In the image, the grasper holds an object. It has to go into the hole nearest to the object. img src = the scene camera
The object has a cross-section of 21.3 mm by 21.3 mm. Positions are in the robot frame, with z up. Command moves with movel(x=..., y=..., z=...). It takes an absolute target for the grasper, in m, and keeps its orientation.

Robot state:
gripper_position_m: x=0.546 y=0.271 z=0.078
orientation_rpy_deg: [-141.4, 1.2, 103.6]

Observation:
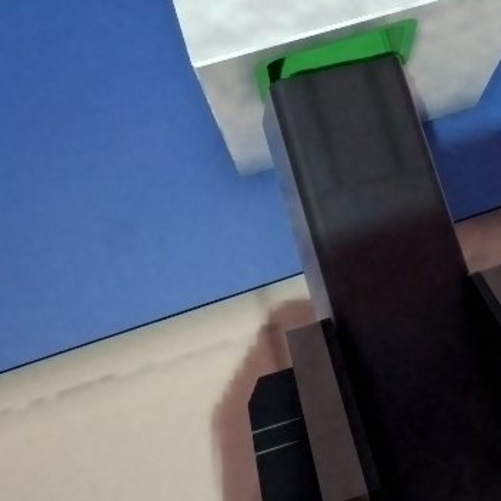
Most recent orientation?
[-141.4, 1.2, 103.6]
